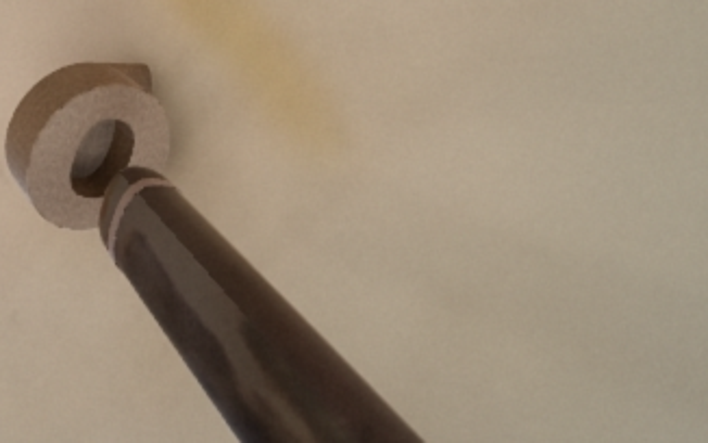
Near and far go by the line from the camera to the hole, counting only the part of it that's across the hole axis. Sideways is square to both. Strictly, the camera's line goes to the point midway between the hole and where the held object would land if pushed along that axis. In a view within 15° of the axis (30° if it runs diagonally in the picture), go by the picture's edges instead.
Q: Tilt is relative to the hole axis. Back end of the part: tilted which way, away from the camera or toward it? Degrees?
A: Toward the camera, 9°

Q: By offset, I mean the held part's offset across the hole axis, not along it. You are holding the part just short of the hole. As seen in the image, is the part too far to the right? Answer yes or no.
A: No

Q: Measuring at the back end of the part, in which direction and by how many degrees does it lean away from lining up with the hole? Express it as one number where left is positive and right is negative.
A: +2°
